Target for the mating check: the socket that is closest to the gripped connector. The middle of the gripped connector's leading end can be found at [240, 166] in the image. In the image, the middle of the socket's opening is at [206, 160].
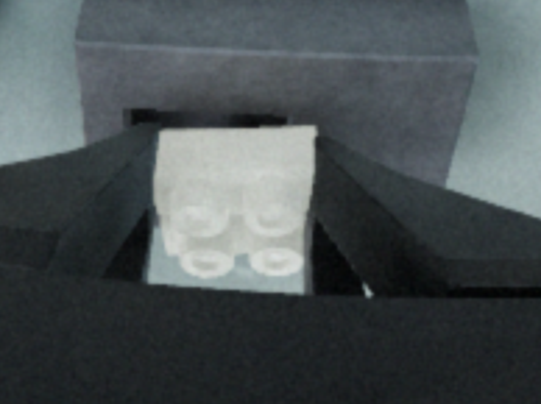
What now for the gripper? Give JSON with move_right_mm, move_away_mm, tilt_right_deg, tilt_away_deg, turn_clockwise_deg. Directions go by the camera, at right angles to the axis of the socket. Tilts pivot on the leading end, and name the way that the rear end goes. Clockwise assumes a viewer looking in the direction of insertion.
{"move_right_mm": -5.3, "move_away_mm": 0.3, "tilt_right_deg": 0, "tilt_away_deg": -1, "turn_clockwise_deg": 6}
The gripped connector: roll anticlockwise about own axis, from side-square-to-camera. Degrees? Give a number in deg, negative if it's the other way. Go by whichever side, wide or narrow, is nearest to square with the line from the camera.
5.5
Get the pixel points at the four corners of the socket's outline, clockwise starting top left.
[122, 107], [292, 116], [283, 207], [129, 199]
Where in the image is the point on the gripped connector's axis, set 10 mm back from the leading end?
[239, 218]
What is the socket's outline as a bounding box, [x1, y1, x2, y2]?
[122, 107, 292, 207]
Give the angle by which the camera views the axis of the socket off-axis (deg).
50.1°
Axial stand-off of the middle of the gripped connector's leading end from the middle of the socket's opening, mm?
1.0 mm
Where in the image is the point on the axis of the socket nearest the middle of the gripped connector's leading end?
[206, 165]
